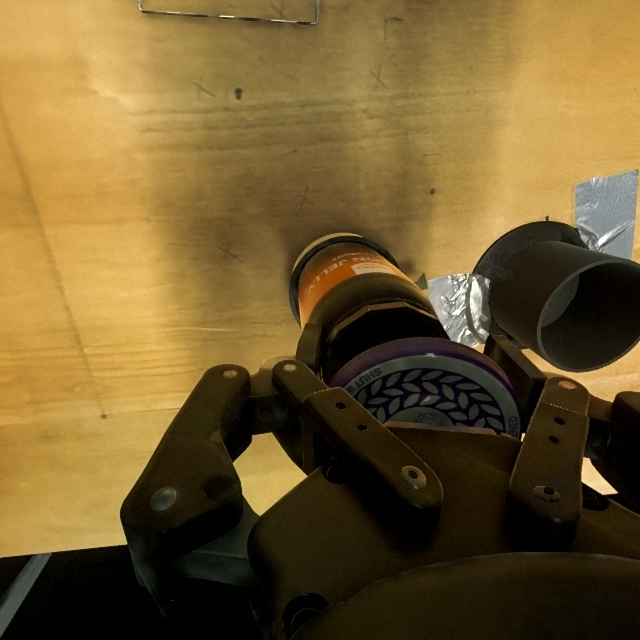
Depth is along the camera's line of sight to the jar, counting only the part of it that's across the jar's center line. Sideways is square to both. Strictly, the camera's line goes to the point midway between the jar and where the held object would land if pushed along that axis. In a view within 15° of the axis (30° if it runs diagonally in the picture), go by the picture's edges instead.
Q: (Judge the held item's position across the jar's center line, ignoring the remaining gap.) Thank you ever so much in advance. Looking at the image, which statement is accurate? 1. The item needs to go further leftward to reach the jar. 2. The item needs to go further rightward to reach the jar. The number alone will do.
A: 2

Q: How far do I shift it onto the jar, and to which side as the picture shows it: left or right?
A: 0.8 mm to the right

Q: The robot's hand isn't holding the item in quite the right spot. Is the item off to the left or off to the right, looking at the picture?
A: It's off to the left.

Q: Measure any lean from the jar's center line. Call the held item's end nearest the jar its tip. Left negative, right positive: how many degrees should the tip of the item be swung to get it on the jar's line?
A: -9°

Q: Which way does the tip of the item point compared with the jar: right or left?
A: Right
